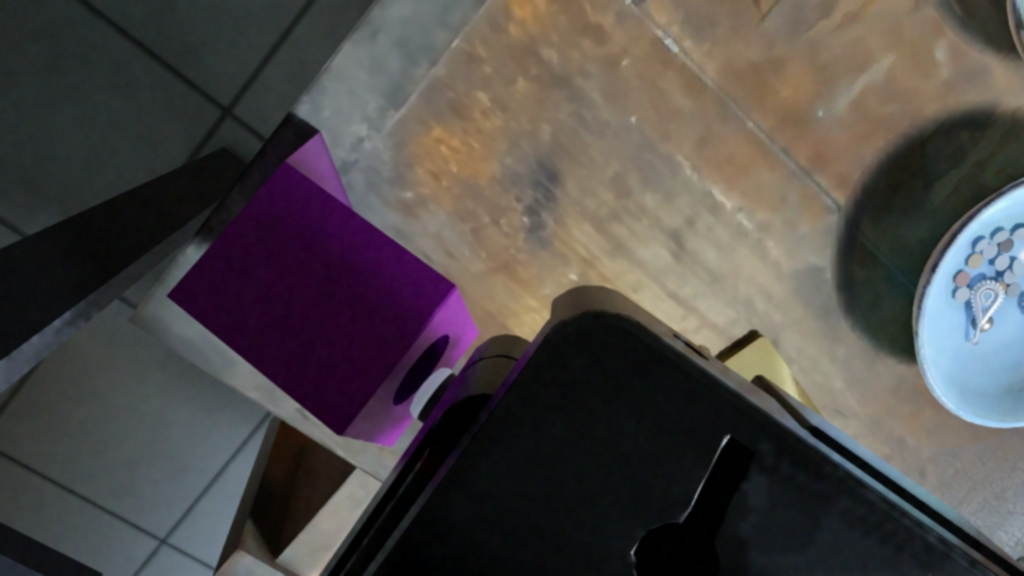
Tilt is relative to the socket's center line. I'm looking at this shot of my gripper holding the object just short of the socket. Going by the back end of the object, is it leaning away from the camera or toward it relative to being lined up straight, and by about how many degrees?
Away from the camera, 4°
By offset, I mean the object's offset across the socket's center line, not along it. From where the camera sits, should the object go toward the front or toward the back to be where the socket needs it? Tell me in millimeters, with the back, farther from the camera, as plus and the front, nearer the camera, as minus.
-5 mm
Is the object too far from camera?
Yes
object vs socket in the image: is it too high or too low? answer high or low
low
